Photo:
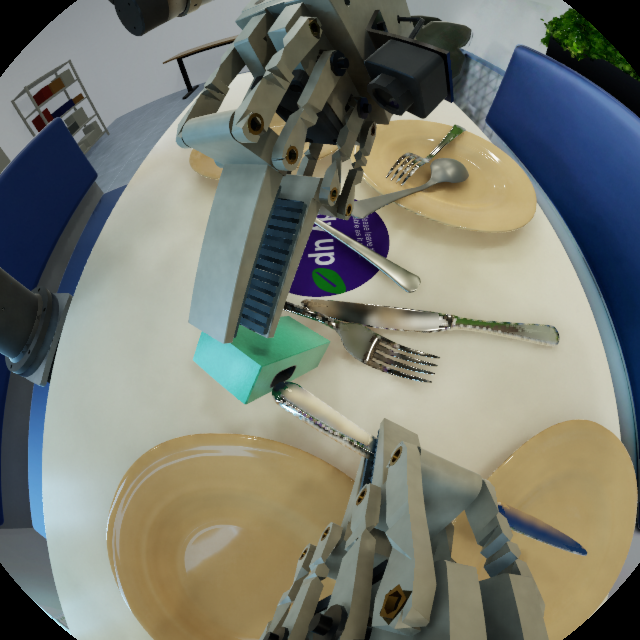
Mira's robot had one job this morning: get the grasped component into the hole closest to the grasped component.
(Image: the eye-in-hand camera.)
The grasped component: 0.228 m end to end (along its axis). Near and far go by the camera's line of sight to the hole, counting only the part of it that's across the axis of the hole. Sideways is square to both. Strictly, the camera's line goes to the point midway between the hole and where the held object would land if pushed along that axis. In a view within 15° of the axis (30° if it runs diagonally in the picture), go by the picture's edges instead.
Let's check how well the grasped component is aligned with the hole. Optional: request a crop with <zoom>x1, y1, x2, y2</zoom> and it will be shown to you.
<zoom>180, 310, 390, 520</zoom>
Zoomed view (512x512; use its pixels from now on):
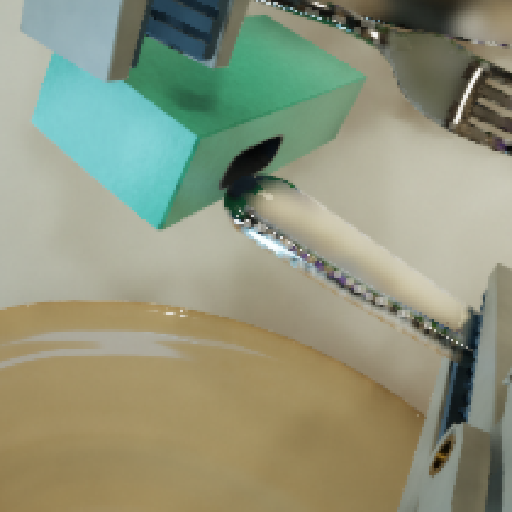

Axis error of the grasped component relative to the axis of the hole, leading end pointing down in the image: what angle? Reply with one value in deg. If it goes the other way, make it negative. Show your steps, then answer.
Leading end at (235, 184)
50 mm back along its center line: (442, 322)
If it were straight, that would be at (442, 322)
The difference has a component of 0.1 px down in the image
At about 5.14 px/mm, that's 0.1 / 5.14 = 0.0 mm
Its back end leans asin(0.0 / 50) = 0° that way
So: 0

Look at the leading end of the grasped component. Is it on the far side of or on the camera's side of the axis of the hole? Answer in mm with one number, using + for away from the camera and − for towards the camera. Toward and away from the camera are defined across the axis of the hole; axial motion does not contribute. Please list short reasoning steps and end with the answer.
Leading end at (235, 184), hole at (253, 160)
Gap along the axis ≈ 0.9 mm
Pushed straight in, it lands at (232, 182)
Its miss has a component of 4.9 px towards the camera
Scale that way ≈ 1.46 px/mm
Offset = 4.9 / 1.46 = 3.4 mm
So: -3.4

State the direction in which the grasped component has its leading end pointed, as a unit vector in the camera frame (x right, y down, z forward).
[-0.82, -0.49, 0.29]

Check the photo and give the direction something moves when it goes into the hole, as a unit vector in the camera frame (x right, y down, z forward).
[-0.82, -0.48, 0.30]

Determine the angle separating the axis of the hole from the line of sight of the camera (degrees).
73 degrees

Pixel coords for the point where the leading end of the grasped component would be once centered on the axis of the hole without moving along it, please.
(257, 162)
